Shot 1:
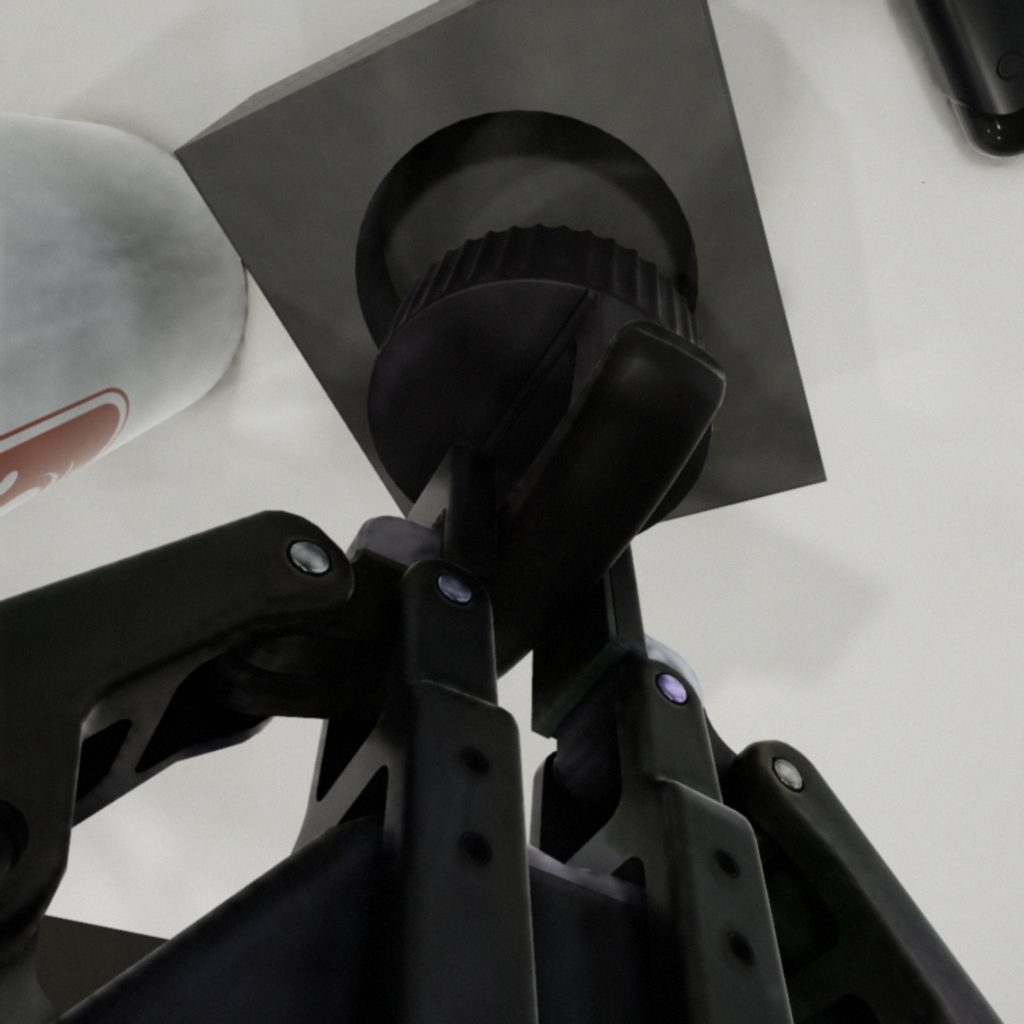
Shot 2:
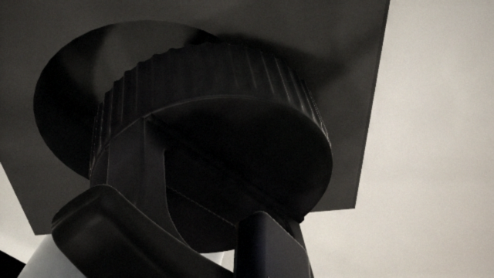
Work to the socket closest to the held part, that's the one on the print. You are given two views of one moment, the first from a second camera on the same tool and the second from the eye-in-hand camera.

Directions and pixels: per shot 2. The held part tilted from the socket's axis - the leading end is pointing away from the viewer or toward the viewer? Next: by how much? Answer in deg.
toward, 2°

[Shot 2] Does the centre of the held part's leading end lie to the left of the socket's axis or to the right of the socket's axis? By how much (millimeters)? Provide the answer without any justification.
right, 16.2 mm

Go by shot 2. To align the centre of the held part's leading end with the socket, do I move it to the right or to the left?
left

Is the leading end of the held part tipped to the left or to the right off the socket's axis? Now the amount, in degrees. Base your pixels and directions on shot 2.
left, 4°

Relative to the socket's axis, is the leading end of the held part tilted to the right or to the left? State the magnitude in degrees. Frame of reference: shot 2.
left, 4°
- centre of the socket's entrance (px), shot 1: (523, 294)
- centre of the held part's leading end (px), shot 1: (545, 372)
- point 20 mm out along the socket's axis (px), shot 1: (513, 338)
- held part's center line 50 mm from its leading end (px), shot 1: (520, 534)
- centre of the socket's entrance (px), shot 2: (154, 119)
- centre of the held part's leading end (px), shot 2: (207, 131)
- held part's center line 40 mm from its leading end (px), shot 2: (222, 239)
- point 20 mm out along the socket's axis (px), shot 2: (152, 166)
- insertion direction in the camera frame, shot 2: [-0.09, -0.70, 0.71]
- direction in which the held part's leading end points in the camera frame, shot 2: [-0.15, -0.72, 0.68]
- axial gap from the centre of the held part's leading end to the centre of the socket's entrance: 5.9 mm
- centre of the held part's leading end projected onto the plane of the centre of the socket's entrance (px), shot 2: (206, 118)
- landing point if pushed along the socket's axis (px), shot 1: (547, 359)

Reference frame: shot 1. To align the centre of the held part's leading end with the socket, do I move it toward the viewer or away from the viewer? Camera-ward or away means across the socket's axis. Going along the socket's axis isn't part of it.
toward

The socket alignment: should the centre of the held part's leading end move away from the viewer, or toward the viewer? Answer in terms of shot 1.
toward
